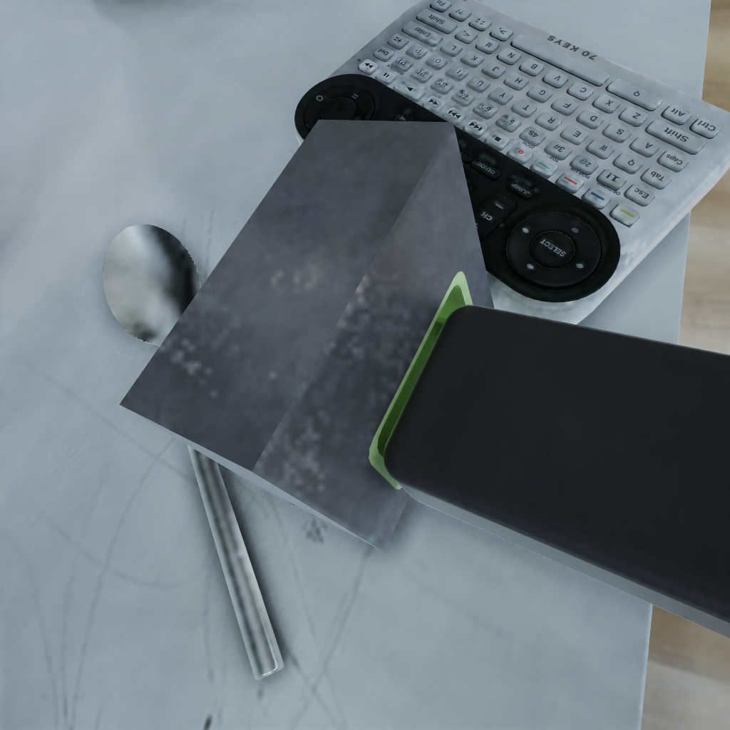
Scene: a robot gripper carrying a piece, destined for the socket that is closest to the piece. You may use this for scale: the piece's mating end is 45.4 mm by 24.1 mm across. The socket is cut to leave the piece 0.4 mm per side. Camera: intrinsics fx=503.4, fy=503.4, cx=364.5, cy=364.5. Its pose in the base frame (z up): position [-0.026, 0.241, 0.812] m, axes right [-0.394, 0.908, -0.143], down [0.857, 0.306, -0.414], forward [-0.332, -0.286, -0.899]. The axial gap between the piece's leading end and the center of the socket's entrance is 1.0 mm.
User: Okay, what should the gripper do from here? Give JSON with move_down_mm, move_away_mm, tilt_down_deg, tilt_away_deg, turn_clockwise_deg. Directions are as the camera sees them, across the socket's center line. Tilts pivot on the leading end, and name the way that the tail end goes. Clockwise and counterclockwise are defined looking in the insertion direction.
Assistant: {"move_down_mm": -3.9, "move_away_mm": 2.0, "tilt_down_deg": 1, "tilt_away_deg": 1, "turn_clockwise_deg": 0}

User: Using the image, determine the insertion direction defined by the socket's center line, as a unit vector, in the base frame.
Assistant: [-0.06, -0.97, -0.22]

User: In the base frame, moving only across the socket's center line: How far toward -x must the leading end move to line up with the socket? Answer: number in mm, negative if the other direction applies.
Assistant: 4

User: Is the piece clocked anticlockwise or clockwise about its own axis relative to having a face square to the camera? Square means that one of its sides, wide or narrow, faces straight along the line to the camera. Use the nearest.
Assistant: clockwise

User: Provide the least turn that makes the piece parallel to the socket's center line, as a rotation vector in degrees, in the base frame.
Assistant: [-1, 0, 0]

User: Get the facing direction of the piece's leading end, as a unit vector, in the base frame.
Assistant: [-0.06, -0.97, -0.24]

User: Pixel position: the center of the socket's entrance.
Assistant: (430, 381)

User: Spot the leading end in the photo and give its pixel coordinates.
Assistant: (426, 396)

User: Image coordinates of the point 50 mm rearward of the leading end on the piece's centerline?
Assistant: (656, 469)

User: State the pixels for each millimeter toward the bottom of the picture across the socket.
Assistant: 4.0

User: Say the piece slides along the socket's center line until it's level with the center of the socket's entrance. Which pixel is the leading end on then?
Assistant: (422, 395)
